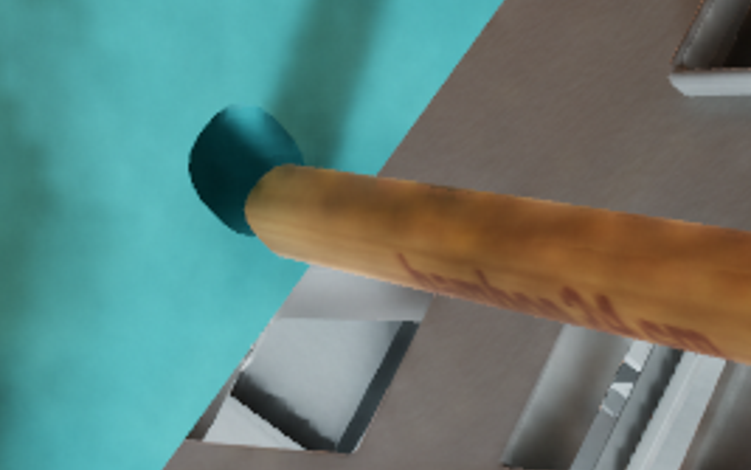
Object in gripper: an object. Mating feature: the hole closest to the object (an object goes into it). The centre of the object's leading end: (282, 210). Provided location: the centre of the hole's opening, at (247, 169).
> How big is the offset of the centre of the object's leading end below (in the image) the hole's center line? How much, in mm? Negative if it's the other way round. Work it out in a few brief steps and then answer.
Leading end at (282, 210), hole at (247, 169)
Gap along the axis ≈ 1.1 mm
Pushed straight in, it lands at (275, 210)
Its miss has a component of 43.9 px down in the image
Scale that way ≈ 12.41 px/mm
Offset = 43.9 / 12.41 = 3.5 mm
Answer: 3.5
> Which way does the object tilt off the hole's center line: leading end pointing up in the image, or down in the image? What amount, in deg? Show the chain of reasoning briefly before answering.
Leading end at (282, 210)
50 mm back along its center line: (583, 267)
If it were straight, that would be at (655, 176)
The difference has a component of 81.8 px down in the image
At about 15.16 px/mm, that's 81.8 / 15.16 = 5.4 mm
Its rear end leans asin(5.4 / 50) = 6° that way, so its leading end points up in the image
Answer: Up, 6°
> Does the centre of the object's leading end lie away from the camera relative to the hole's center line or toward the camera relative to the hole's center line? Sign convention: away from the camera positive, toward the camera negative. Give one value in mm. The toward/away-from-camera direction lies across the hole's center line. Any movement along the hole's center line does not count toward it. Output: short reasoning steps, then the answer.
Leading end at (282, 210), hole at (247, 169)
Gap along the axis ≈ 1.1 mm
Pushed straight in, it lands at (275, 210)
Its miss has a component of 23.2 px away from the camera
Scale that way ≈ 10.79 px/mm
Offset = 23.2 / 10.79 = 2.2 mm
Answer: 2.2
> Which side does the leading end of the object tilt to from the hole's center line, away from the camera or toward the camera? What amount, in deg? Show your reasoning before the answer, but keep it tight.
Leading end at (282, 210)
50 mm back along its center line: (583, 267)
If it were straight, that would be at (655, 176)
The difference has a component of 74.8 px toward the camera
At about 12.27 px/mm, that's 74.8 / 12.27 = 6.1 mm
Its rear end leans asin(6.1 / 50) = 7° that way, so its leading end points away from the camera
Answer: Away, 7°
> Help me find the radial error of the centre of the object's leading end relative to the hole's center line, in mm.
4.1 mm
